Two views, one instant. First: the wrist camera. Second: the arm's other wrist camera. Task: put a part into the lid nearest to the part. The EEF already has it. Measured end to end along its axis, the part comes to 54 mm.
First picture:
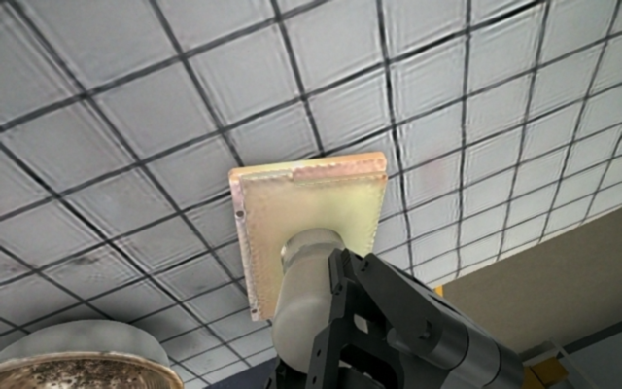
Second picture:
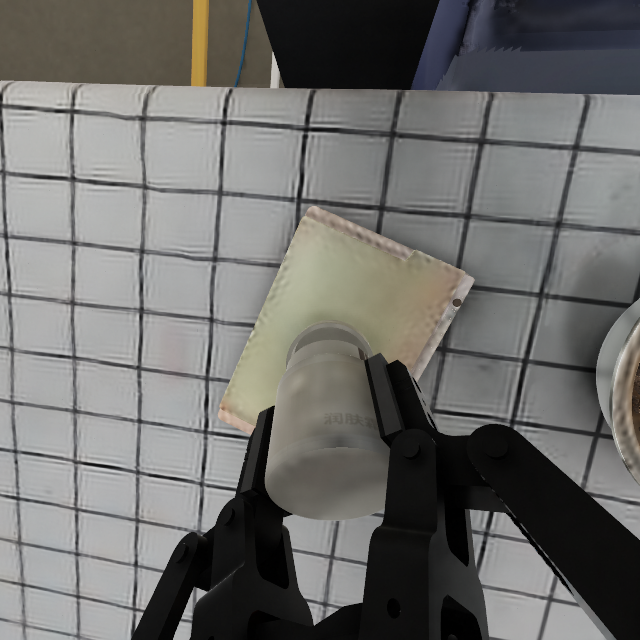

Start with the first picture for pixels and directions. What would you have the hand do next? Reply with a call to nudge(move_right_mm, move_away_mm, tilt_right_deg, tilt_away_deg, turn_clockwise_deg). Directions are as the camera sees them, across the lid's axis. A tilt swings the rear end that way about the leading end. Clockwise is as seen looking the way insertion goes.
nudge(0.4, 0.1, 11, 24, 0)
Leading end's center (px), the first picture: [320, 277]
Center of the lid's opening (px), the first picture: [316, 265]
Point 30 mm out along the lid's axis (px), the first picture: [329, 303]
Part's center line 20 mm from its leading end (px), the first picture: [320, 296]
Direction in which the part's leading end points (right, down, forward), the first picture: [0.04, -0.28, 0.96]
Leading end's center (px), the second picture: [329, 374]
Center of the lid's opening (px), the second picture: [329, 367]
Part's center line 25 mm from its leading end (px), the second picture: [331, 416]
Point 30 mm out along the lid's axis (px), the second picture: [325, 388]
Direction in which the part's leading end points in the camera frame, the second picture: [-0.02, -0.54, 0.84]
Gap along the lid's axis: 10.8 mm
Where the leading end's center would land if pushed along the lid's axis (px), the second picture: [330, 367]
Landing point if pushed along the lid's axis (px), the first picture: [316, 265]
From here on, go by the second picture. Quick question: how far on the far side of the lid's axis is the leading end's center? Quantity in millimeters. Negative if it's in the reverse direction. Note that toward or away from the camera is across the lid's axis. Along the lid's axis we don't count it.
0.1
